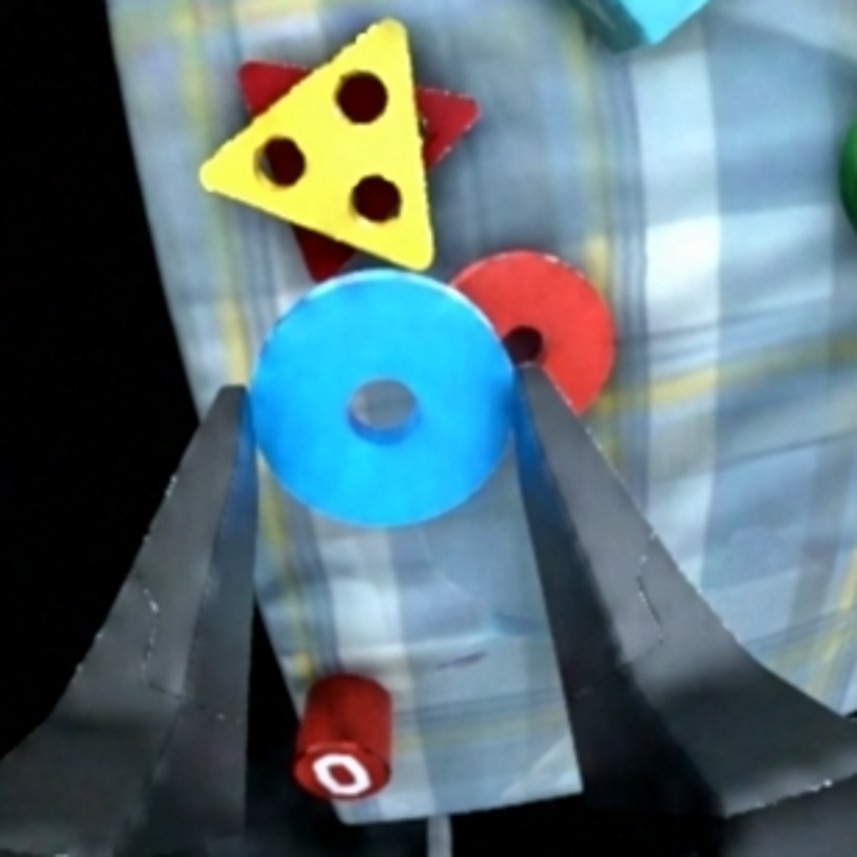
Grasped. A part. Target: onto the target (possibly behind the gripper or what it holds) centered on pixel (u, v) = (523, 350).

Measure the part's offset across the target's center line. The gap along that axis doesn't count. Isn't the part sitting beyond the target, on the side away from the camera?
No

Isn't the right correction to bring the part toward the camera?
No

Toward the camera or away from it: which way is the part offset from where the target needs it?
Toward

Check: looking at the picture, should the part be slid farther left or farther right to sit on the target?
Farther right

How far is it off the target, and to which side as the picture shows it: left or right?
29.1 mm to the left

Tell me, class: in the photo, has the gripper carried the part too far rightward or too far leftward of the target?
It has carried it too far leftward.
